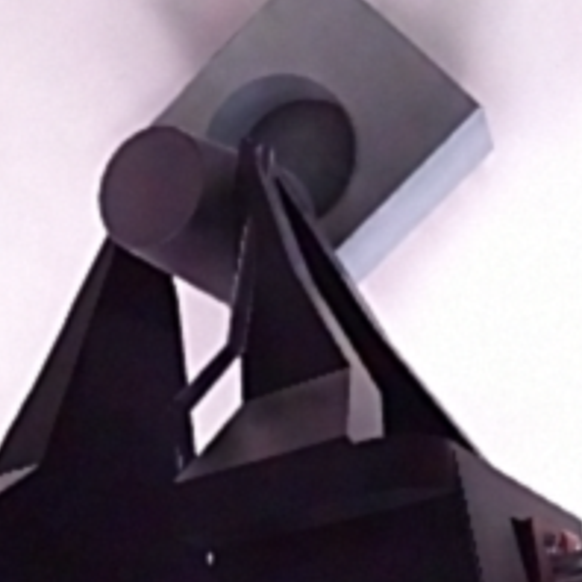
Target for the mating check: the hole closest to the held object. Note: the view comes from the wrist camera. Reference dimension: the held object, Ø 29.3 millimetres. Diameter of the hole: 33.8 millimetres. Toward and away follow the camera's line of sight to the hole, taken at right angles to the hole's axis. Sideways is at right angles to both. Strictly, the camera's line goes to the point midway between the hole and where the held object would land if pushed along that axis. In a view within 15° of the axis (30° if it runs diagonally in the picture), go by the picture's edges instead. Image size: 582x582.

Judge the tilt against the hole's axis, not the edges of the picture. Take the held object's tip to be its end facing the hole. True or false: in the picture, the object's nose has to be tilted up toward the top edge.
True
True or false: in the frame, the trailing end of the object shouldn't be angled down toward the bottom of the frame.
False
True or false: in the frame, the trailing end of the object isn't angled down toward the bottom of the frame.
True
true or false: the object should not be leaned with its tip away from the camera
false
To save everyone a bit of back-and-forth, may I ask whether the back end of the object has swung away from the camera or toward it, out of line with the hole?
Away
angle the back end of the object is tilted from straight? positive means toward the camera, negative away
-11°
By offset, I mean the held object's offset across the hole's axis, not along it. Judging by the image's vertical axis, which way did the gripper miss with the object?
Down
